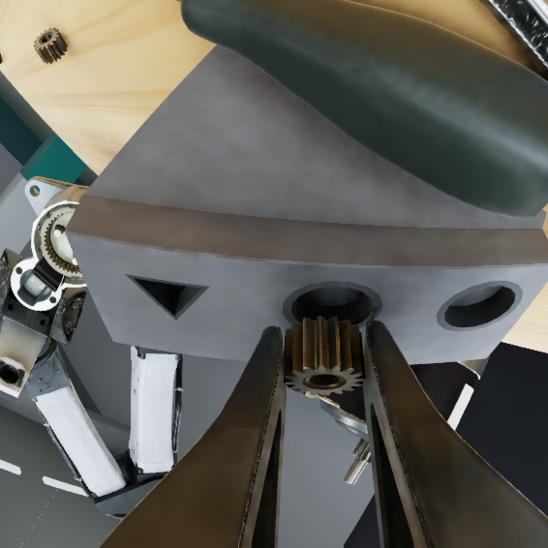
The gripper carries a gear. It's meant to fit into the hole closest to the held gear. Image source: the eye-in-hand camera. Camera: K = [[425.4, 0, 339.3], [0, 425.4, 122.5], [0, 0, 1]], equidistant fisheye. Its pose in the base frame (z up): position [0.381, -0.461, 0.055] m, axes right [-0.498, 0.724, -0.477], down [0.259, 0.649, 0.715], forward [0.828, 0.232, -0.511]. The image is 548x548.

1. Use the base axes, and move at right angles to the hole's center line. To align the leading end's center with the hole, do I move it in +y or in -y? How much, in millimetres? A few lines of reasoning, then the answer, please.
Move right ≈ 2.6 mm, along [-0.47, 0.71, -0.53]
Move away from the camera ≈ -1.9 mm, along [0.66, 0.68, 0.33]
y: 2.6 × 0.71 + -1.9 × 0.68 = 0.6 mm
=> +y, 0.6 mm
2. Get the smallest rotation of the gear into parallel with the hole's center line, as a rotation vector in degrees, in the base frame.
[0, -1, 0]
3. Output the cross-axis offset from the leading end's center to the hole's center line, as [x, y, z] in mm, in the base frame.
[-2.5, 0.6, -2.0]
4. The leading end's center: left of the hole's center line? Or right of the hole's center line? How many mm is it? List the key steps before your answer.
Leading end at (322, 334), hole at (332, 310)
Gap along the axis ≈ 5.9 mm
Pushed straight in, it lands at (322, 314)
Its miss has a component of 10.6 px left
Scale that way ≈ 4.02 px/mm
Offset = 10.6 / 4.02 = 2.6 mm
=> left, 2.6 mm
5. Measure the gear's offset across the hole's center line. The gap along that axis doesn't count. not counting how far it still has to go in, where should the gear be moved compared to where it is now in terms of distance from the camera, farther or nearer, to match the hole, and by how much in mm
nearer, 1.9 mm
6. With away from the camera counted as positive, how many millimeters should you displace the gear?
-1.9 mm
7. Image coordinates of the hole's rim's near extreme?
(331, 286)
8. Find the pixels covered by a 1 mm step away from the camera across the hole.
2.1
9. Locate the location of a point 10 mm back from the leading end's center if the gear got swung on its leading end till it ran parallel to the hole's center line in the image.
(324, 370)
